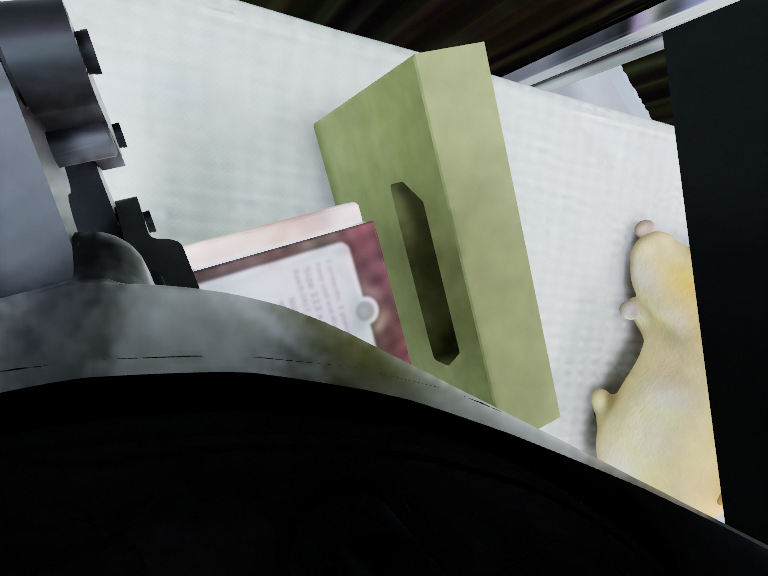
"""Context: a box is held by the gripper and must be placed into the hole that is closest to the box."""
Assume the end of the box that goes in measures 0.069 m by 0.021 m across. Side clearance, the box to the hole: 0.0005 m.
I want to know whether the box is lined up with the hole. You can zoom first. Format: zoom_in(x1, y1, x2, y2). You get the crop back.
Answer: zoom_in(220, 80, 610, 470)
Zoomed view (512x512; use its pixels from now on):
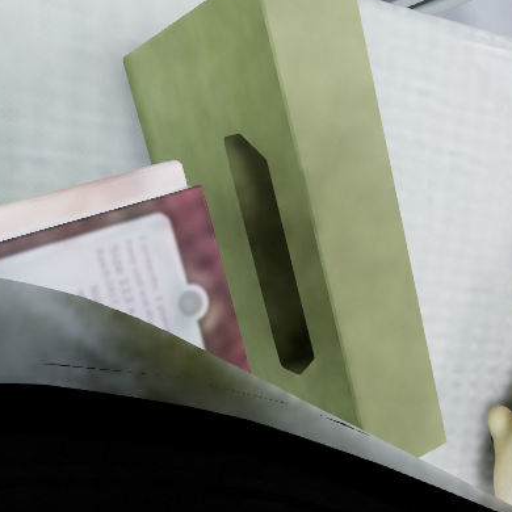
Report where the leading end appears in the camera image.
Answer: (213, 283)
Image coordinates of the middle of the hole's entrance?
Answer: (270, 259)
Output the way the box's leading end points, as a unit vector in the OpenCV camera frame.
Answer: [0.87, -0.31, 0.38]
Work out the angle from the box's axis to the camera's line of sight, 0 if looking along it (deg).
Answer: 68°
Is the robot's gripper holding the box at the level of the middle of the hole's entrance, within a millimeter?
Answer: No
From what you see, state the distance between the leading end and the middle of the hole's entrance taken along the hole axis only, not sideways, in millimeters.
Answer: 17.1 mm
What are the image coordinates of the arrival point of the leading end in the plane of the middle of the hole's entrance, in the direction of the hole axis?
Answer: (266, 263)
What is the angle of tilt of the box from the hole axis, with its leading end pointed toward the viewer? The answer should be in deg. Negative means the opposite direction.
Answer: -1
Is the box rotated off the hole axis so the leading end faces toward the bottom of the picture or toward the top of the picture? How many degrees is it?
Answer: 0°
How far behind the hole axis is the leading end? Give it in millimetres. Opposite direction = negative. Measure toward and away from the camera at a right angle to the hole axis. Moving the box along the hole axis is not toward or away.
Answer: 3.4
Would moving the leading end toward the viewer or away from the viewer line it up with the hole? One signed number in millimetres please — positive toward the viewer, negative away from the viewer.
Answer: 3.4
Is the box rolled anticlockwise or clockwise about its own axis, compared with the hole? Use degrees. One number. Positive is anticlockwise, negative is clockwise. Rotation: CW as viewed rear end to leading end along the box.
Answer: 0
